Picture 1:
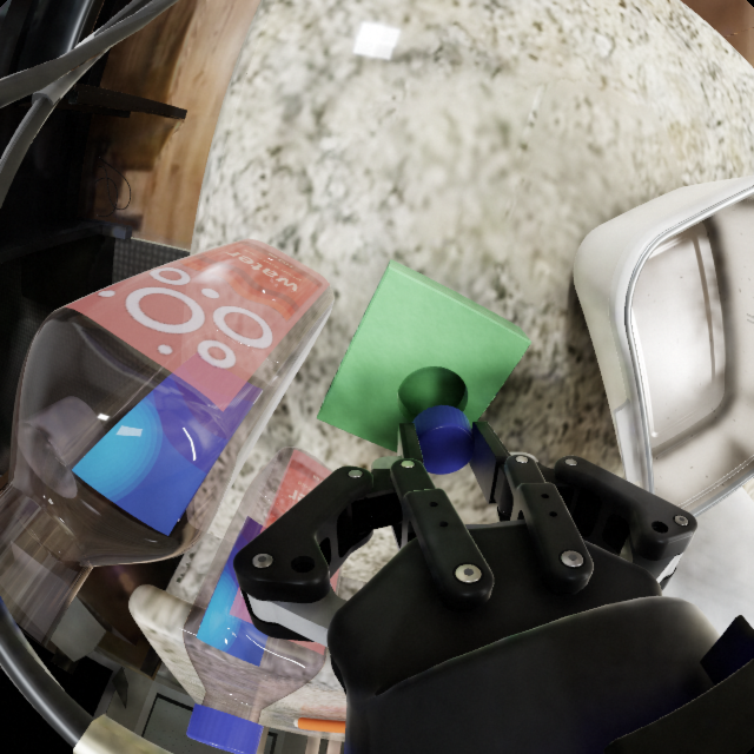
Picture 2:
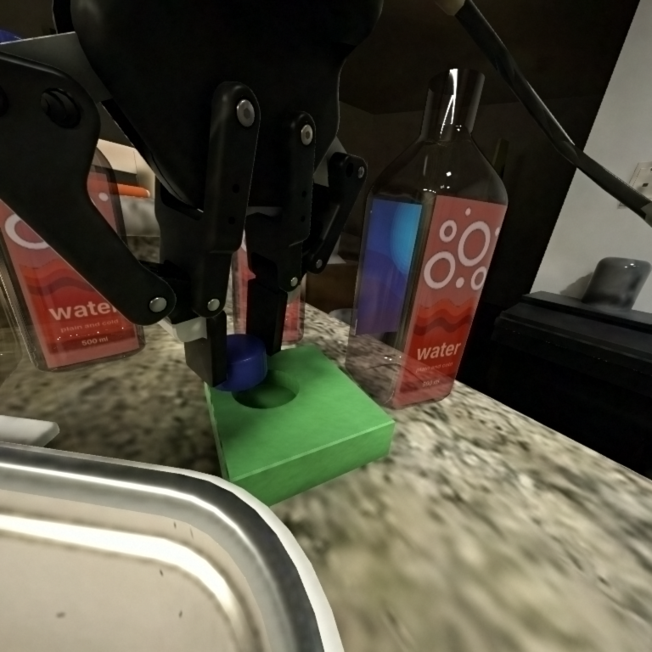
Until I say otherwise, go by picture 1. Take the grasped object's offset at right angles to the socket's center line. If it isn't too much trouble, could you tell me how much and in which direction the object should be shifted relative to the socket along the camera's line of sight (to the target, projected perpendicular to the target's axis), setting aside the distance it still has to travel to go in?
17.7 mm toward the camera
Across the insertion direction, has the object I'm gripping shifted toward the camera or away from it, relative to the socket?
It has shifted away from the camera.
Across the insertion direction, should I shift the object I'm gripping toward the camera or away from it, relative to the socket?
I should shift it toward the camera.
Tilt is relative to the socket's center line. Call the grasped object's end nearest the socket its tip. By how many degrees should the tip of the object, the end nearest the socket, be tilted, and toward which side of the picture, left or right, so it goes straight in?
4° to the right
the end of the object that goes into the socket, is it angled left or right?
left
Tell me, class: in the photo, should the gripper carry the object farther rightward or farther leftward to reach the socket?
It should carry it farther leftward.
